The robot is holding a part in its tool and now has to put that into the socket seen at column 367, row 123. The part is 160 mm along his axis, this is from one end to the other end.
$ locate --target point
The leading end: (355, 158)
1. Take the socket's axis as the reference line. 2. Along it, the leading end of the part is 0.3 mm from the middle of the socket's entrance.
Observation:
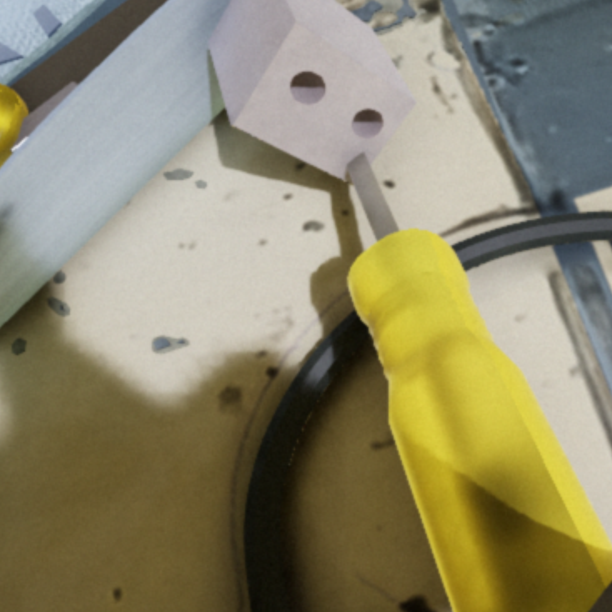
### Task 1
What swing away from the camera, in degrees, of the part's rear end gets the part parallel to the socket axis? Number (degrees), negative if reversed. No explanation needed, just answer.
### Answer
1

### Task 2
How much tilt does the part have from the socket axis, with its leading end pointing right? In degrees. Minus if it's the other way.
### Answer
1

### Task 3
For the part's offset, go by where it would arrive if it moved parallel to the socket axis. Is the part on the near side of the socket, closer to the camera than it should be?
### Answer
No

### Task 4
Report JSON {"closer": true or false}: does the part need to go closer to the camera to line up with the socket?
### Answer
{"closer": true}
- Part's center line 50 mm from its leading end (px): (407, 280)
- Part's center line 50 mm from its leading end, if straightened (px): (410, 280)
